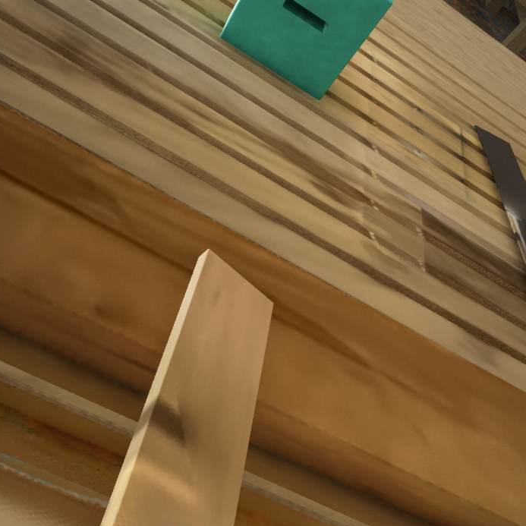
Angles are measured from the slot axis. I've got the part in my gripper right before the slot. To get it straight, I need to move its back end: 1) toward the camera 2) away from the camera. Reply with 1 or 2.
2

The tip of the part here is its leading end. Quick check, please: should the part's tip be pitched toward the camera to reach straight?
Yes

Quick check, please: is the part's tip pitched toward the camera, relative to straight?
No

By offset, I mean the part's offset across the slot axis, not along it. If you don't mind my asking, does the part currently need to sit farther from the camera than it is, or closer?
farther

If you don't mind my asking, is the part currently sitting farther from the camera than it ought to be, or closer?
closer

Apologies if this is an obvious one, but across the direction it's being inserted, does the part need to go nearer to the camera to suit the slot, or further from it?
further

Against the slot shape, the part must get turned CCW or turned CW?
CCW

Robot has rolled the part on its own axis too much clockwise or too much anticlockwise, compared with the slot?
clockwise
